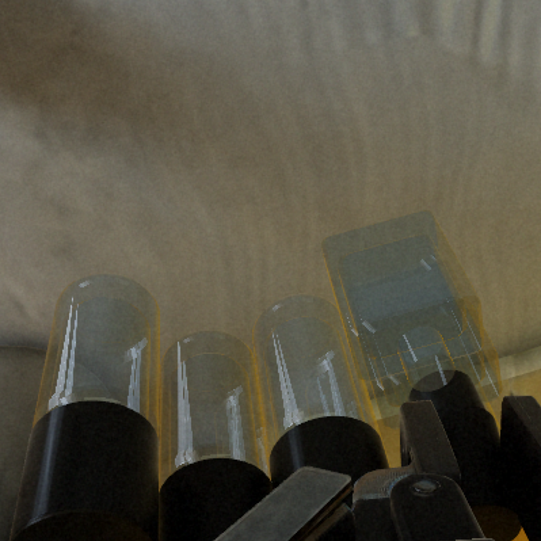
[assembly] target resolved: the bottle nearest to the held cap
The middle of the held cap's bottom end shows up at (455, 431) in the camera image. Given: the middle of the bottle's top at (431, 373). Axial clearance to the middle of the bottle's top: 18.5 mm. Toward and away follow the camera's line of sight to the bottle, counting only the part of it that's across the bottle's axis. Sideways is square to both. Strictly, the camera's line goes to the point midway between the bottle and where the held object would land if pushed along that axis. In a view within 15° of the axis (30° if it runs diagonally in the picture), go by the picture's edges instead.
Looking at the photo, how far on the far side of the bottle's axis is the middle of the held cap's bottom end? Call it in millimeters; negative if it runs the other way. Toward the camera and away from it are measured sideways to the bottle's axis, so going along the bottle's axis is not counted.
3.0
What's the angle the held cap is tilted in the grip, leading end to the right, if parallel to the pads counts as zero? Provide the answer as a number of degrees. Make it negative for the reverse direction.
0
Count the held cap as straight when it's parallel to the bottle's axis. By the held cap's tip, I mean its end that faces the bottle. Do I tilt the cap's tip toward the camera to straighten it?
No.
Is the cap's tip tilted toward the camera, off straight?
Yes.
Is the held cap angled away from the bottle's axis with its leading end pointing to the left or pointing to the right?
right
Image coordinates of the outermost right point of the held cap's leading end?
(495, 420)
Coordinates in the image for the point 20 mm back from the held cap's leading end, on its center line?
(471, 501)
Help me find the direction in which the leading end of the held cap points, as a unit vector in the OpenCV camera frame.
[-0.05, -0.70, 0.72]
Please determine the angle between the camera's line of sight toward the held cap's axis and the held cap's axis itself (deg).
51 degrees
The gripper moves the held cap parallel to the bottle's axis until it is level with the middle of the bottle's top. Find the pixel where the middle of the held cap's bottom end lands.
(435, 380)
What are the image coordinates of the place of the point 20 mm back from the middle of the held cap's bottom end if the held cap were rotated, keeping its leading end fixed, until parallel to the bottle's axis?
(482, 496)
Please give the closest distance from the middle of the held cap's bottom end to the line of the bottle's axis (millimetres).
3.0 mm
